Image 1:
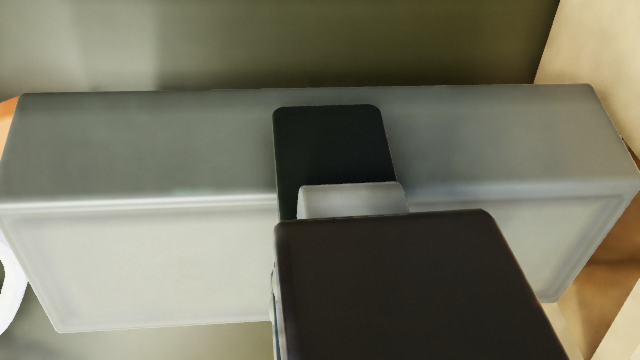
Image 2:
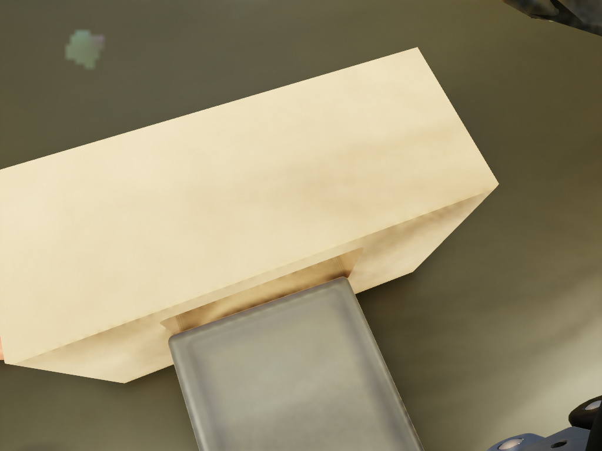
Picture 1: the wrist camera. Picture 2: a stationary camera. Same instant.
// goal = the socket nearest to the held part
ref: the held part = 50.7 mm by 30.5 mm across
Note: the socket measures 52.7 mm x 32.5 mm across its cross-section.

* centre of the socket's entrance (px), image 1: (594, 243)
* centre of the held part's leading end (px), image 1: (575, 199)
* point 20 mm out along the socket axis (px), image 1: (514, 247)
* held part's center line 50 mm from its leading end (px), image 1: (374, 207)
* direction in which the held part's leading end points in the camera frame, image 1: [0.99, -0.03, 0.12]
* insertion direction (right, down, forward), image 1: [0.99, -0.03, 0.12]
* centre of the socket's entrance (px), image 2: (267, 297)
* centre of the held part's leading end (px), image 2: (256, 316)
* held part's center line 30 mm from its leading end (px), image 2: (294, 419)
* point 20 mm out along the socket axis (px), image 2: (293, 368)
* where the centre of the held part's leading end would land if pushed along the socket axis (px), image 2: (254, 310)
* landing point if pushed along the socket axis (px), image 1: (581, 199)

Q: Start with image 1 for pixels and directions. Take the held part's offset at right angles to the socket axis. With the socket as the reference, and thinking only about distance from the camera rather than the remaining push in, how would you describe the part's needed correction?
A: Closer to the camera

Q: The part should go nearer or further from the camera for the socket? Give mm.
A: Nearer, 4.4 mm.

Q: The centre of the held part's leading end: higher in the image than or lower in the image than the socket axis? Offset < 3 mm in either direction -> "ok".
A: higher

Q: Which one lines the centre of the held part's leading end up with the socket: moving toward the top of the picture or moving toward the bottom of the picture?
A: down

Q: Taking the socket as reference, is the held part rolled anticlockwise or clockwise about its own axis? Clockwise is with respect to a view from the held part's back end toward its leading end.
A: clockwise

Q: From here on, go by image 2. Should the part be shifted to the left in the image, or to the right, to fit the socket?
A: It should be shifted to the right.
